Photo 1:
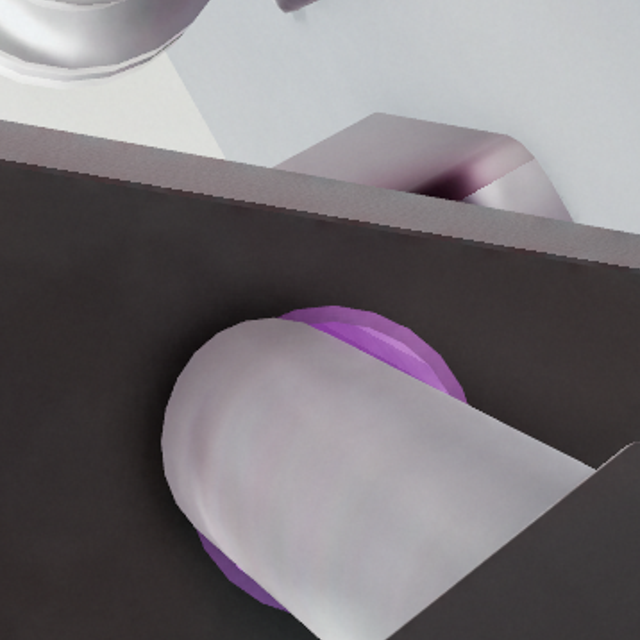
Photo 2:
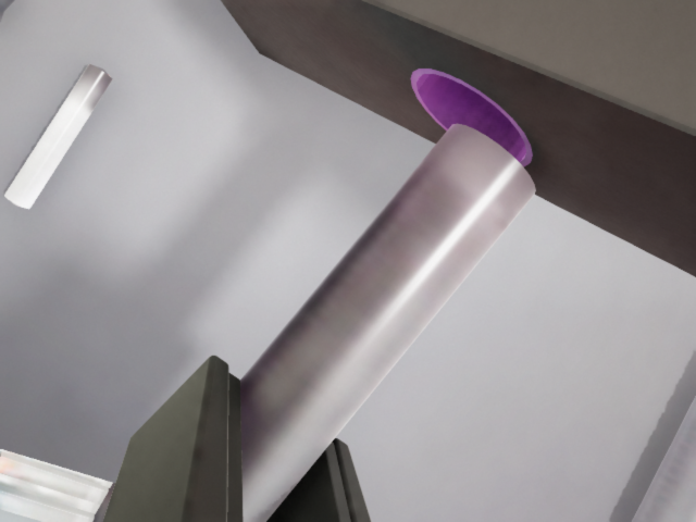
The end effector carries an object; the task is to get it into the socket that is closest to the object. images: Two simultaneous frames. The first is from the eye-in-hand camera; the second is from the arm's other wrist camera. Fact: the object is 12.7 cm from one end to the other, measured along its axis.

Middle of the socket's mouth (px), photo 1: (336,466)
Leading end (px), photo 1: (269,435)
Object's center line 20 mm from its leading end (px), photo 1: (370,504)
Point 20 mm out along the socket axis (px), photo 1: (425,535)
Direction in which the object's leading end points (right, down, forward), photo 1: [-0.37, -0.30, 0.88]
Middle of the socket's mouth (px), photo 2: (470,120)
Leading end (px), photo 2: (496,155)
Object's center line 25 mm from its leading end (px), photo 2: (413,256)
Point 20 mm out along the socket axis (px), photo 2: (409,203)
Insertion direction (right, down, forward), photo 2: [0.59, -0.81, 0.07]
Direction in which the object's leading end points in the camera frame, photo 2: [0.64, -0.77, 0.04]
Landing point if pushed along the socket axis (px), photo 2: (505,143)
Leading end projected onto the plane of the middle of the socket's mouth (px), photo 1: (258,426)
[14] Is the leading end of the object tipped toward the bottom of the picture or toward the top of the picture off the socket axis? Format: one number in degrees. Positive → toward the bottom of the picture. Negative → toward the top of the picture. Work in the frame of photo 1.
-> -1
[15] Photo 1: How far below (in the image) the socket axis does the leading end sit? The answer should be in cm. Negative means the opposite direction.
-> -0.41
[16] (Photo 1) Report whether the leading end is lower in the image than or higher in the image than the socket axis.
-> Higher
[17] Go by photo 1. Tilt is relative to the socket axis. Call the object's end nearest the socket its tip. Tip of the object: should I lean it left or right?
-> Right.
